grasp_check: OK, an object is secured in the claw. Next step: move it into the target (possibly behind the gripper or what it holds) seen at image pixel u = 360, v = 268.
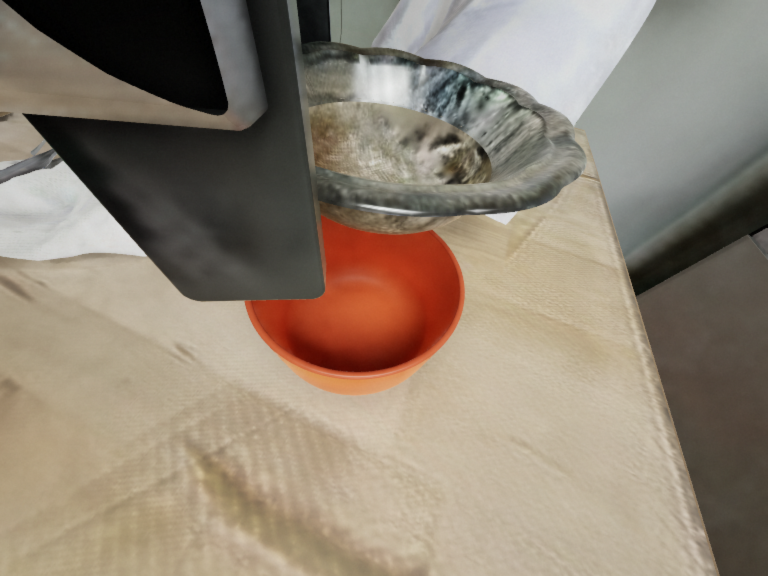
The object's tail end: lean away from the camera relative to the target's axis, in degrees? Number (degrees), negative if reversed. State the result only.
0
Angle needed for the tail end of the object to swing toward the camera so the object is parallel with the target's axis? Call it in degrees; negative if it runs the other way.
0
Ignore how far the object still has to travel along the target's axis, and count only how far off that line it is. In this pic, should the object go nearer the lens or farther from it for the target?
Nearer
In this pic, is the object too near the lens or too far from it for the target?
Too far
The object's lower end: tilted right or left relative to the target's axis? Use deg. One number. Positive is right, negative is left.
0
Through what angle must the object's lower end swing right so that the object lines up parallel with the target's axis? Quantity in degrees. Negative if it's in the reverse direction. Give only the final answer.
0
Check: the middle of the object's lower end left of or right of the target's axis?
right
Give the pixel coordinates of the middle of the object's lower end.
(381, 196)
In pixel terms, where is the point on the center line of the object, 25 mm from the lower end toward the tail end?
(391, 108)
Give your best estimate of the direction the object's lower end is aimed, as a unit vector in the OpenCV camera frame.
[-0.12, 0.58, 0.81]
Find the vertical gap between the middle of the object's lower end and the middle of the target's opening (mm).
17 mm
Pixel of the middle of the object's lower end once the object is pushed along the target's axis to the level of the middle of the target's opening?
(377, 233)
